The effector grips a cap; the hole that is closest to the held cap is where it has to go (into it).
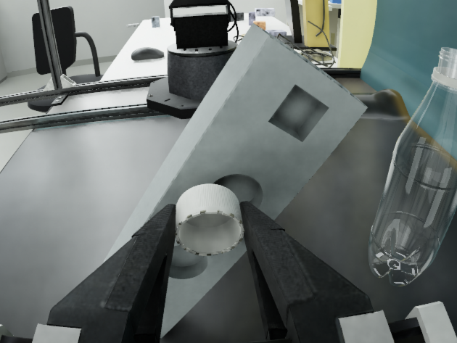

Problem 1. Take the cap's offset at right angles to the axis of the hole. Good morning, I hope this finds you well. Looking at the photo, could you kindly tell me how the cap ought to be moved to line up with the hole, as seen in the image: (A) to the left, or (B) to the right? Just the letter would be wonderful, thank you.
B

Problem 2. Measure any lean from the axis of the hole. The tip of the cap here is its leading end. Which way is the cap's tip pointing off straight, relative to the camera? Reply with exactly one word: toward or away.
toward

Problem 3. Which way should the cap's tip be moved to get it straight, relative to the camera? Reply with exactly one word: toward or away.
away

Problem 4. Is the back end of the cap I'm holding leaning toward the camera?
No.

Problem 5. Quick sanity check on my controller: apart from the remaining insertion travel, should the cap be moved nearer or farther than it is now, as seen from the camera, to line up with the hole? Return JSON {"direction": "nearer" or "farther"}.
{"direction": "farther"}
